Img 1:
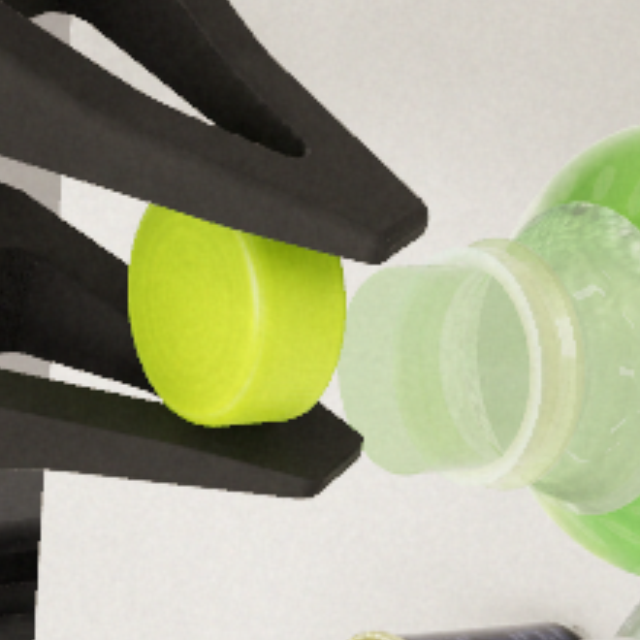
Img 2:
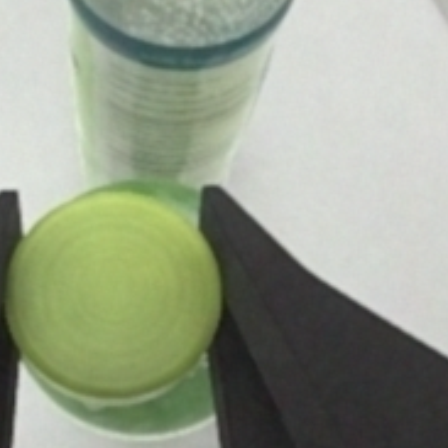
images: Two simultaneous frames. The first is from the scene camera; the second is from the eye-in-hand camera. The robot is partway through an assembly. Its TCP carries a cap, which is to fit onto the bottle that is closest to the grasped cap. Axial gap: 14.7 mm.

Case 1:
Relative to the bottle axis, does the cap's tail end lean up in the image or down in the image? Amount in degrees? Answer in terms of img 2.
Up, 2°
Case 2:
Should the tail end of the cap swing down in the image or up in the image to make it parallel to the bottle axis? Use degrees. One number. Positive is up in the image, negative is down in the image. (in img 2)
-2
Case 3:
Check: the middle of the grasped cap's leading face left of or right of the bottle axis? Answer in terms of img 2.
Left
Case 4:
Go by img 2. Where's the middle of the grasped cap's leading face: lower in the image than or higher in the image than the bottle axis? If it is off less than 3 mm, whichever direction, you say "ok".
Lower
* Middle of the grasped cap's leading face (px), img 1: [270, 294]
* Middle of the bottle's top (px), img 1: [396, 371]
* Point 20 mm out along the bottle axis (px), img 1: [259, 382]
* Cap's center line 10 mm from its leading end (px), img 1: [201, 300]
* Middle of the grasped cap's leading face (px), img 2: [113, 306]
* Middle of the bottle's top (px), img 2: [149, 265]
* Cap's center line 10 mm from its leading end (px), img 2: [113, 292]
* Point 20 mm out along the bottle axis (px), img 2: [154, 238]
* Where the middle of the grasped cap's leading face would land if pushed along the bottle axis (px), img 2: [113, 318]
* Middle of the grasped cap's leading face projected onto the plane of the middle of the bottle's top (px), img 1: [370, 289]
